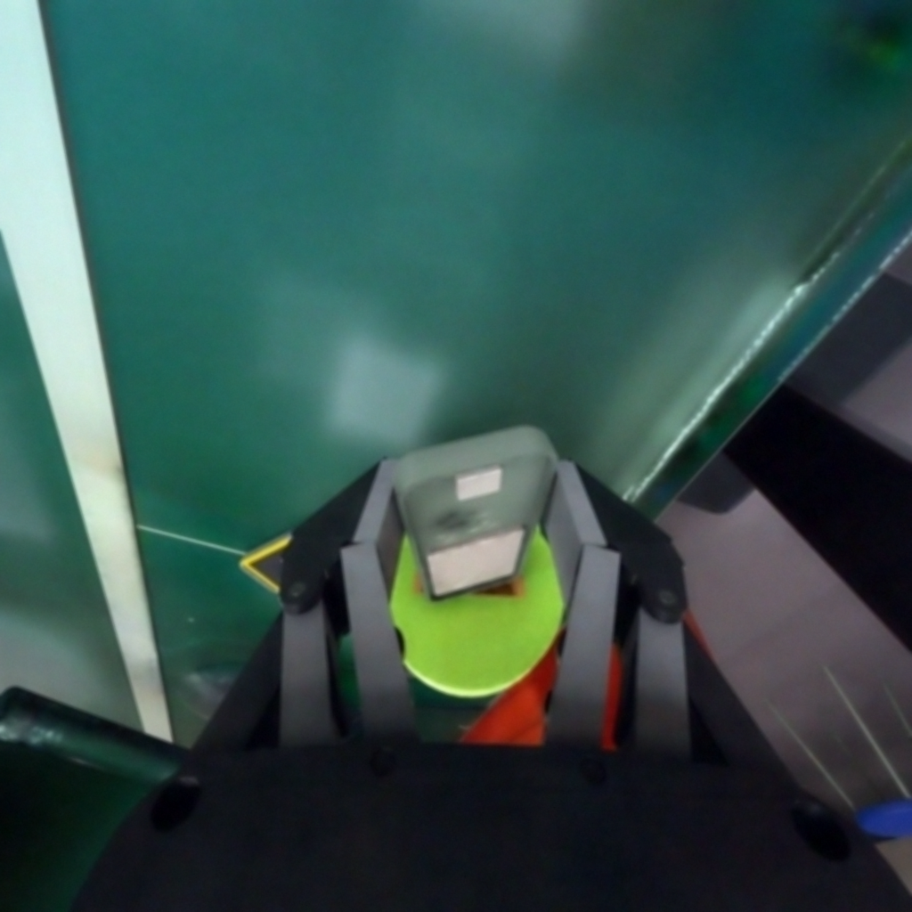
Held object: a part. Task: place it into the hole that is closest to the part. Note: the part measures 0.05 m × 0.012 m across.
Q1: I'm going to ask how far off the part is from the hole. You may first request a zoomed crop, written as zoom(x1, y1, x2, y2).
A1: zoom(390, 340, 650, 600)
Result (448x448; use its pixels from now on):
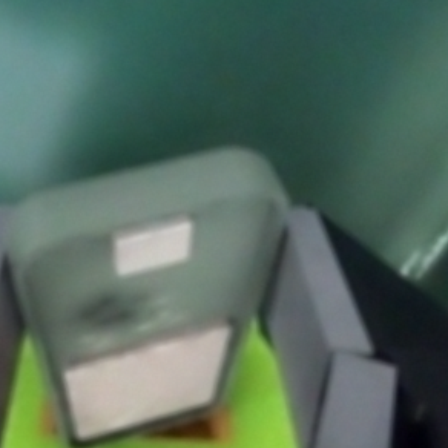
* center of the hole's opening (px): (136, 415)
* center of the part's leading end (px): (140, 416)
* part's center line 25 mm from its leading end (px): (141, 385)
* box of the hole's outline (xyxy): [53, 392, 219, 440]
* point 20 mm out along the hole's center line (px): (137, 392)
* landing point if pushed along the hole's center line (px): (140, 420)
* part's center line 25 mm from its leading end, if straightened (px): (141, 386)
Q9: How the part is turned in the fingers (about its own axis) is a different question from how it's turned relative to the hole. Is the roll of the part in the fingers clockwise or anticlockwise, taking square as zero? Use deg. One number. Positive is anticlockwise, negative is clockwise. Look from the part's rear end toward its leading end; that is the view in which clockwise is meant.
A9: 17
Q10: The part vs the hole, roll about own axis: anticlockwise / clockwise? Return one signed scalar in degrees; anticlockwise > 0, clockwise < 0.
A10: 18
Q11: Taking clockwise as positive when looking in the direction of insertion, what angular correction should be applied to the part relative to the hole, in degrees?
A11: 18°
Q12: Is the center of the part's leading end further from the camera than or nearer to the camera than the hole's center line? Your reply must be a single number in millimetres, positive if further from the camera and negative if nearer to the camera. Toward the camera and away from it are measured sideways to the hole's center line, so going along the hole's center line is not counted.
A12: -2
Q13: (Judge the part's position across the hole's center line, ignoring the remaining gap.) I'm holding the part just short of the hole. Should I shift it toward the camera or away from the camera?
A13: I should shift it away from the camera.
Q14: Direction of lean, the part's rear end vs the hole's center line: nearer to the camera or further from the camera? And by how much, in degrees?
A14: 0°
